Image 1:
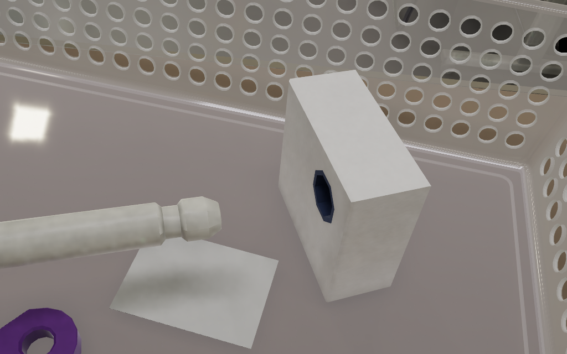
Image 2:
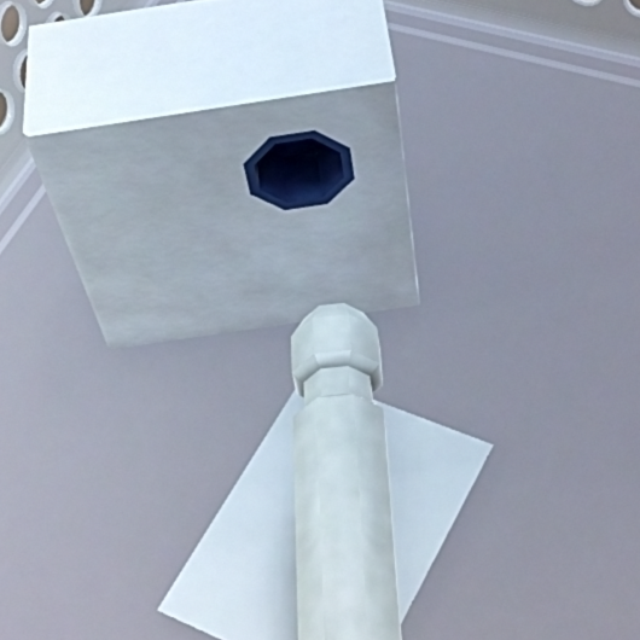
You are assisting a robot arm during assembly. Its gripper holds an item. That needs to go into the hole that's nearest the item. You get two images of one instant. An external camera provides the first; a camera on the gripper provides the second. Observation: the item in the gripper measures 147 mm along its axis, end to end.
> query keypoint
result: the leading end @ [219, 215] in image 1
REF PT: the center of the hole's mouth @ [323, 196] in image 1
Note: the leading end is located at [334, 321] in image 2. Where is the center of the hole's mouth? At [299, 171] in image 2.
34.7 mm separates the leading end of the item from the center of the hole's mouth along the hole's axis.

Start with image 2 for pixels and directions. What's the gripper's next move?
Tilt the item's back end 3° right, pivoting on its leading end. Move the item 2.8 mm left and 4.9 mm farther from the camera. Then slide it straight in.
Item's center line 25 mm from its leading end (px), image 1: [131, 227]
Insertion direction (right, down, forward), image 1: [0.95, -0.18, 0.26]
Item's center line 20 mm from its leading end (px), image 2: [340, 437]
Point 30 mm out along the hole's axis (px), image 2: [315, 319]
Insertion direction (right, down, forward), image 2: [-0.08, -0.78, 0.62]
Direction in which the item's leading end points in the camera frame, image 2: [-0.02, -0.77, 0.64]
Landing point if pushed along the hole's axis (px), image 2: [314, 147]
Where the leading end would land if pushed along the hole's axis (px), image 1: [328, 193]
